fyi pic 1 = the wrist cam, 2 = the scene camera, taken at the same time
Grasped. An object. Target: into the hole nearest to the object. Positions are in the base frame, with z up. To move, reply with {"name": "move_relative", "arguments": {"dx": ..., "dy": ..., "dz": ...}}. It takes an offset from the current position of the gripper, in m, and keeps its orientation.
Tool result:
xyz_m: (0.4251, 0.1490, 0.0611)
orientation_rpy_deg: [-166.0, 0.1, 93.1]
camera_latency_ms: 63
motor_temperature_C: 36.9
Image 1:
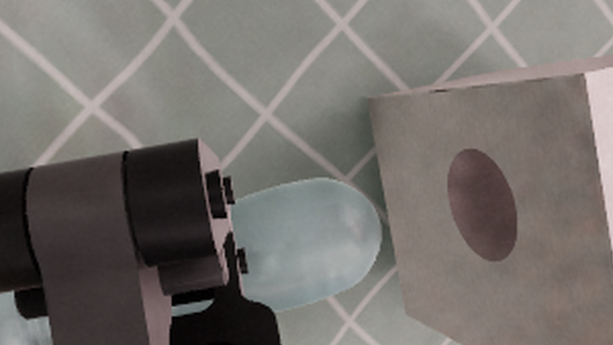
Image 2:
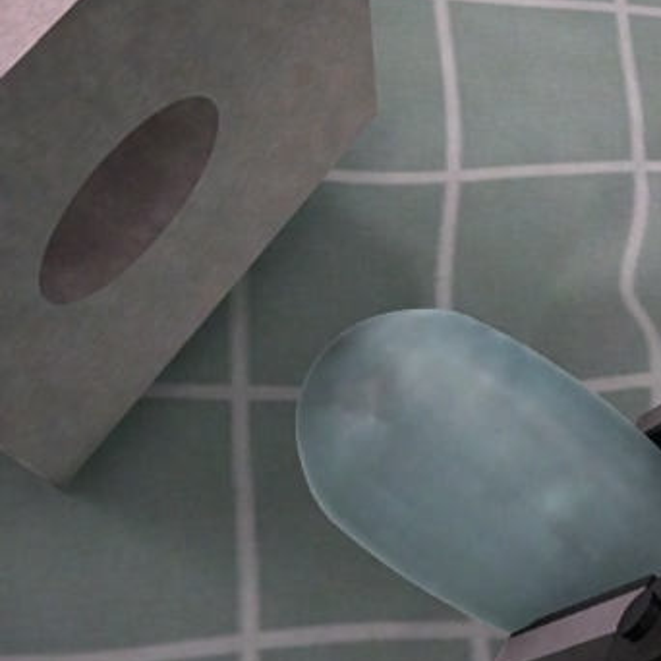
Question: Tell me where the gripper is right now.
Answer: (0.4251, 0.1490, 0.0611)
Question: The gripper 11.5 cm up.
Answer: {"name": "move_relative", "arguments": {"dx": 0.0000, "dy": 0.0000, "dz": 0.1150}}
